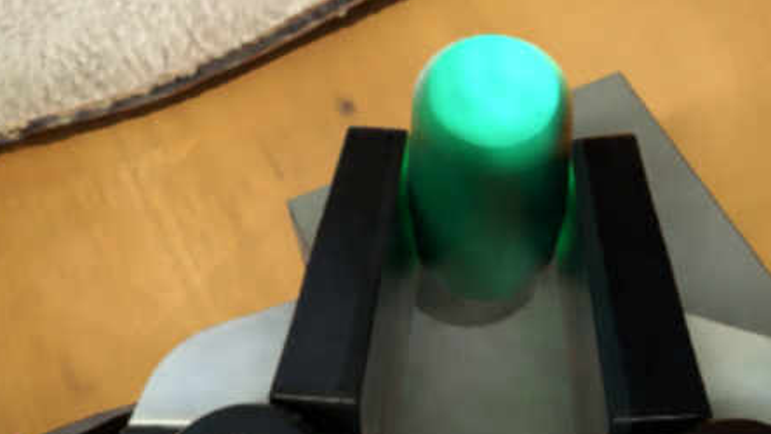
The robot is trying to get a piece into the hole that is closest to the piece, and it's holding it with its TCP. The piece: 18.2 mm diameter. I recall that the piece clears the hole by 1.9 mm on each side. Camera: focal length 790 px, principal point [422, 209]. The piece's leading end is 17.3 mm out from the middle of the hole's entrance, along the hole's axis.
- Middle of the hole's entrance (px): [468, 256]
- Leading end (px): [484, 232]
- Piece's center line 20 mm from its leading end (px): [497, 159]
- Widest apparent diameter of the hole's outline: 150 px
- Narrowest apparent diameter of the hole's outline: 133 px
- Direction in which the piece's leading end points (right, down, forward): [0.01, 0.40, 0.92]
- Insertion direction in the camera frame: [-0.01, 0.49, 0.87]
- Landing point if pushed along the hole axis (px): [475, 287]
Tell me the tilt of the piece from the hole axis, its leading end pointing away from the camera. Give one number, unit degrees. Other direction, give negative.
6
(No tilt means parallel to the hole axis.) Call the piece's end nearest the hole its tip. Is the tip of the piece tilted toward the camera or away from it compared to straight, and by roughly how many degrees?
Away from the camera, 6°
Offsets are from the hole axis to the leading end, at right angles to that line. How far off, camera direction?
4.7 mm too close to the camera.
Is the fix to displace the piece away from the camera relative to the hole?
Yes
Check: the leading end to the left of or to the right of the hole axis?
Right
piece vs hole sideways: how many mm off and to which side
1.7 mm, right
